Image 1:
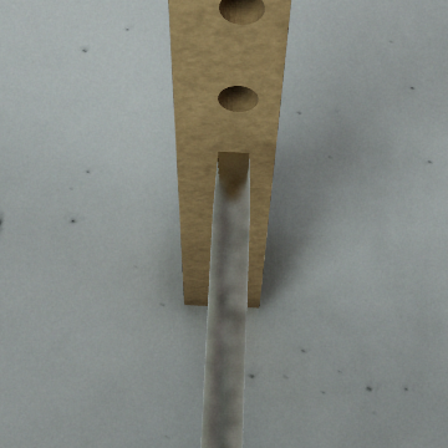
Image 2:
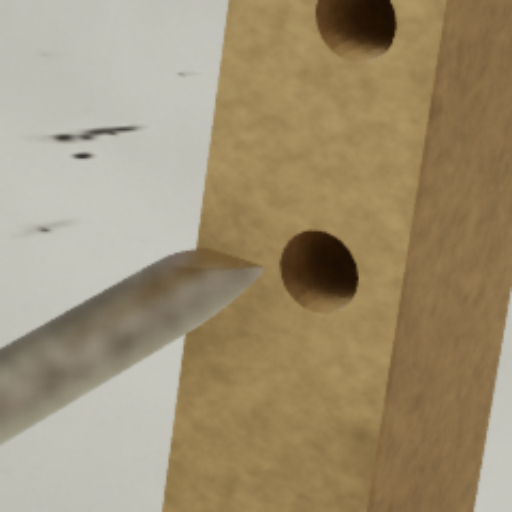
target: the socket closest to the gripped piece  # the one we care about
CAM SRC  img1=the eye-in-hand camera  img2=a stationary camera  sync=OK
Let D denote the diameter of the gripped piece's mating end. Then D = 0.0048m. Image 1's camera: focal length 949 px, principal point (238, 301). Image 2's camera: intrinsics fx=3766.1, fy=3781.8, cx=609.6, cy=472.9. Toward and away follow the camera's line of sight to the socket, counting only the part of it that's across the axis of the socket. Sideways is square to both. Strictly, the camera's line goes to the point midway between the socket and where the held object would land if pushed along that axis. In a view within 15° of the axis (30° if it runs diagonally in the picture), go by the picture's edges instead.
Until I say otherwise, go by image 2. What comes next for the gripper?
Move the gripped piece 0.35 cm down in the image and 0.30 cm away from the camera. Then slide it straight in.
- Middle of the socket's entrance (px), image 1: (238, 99)
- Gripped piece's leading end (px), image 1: (233, 153)
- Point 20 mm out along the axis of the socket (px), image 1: (233, 216)
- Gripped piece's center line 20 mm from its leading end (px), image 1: (228, 284)
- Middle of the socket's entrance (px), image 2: (319, 272)
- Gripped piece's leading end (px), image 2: (233, 261)
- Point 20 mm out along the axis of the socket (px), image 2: (176, 361)
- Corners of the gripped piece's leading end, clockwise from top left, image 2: (205, 242), (264, 261), (262, 280), (203, 260)
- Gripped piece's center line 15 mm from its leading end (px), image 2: (118, 328)
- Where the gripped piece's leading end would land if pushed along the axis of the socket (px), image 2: (324, 207)
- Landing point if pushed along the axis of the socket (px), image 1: (236, 77)
